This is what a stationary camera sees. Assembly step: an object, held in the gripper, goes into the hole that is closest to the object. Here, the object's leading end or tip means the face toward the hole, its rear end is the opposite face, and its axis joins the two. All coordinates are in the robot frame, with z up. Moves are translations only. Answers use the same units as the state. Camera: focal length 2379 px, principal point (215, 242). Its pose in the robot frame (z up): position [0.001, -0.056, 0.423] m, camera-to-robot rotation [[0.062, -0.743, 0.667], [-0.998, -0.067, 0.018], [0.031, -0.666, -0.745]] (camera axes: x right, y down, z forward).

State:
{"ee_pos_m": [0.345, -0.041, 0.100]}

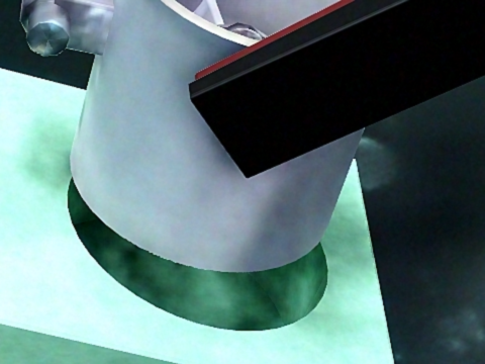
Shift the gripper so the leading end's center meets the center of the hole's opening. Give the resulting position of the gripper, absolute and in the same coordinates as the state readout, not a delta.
[0.335, -0.042, 0.097]
